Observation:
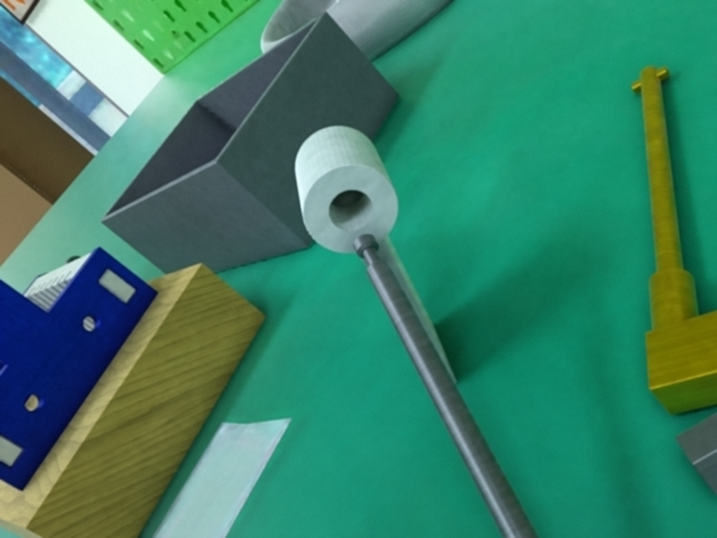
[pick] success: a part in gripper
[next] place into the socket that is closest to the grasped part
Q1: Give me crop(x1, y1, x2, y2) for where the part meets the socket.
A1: crop(230, 170, 450, 390)
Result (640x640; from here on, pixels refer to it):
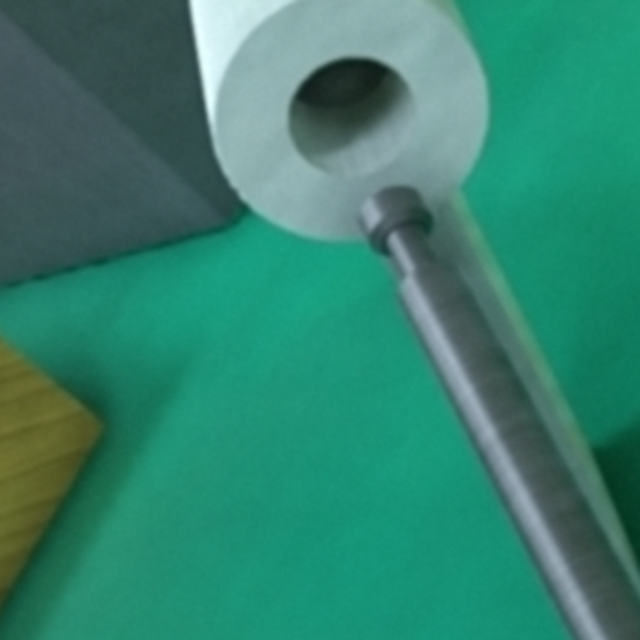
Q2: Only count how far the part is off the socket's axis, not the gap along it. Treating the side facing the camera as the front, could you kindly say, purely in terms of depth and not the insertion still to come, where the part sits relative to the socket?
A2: Behind it
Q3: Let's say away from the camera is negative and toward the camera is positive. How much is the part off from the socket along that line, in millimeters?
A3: -7.4 mm
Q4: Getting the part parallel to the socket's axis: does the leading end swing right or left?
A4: right
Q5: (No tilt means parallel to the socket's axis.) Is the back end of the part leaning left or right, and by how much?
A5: Right, 8°
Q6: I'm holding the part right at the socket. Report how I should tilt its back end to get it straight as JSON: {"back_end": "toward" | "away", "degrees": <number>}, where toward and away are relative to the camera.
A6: {"back_end": "toward", "degrees": 22}
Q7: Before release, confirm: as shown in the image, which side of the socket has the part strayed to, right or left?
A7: Right
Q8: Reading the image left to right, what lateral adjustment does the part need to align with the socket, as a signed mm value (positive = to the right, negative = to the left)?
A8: -0.6 mm
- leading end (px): (387, 204)
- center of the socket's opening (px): (352, 117)
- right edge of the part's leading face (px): (418, 191)
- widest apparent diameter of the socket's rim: 131 px
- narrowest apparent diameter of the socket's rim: 119 px
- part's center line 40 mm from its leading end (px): (577, 564)
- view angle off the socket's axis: 24°
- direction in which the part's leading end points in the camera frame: [-0.35, -0.70, 0.63]
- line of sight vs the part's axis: 49°
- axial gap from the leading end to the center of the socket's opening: 3.3 mm
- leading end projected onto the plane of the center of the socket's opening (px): (382, 188)
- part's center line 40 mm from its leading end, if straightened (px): (465, 450)
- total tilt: 23°
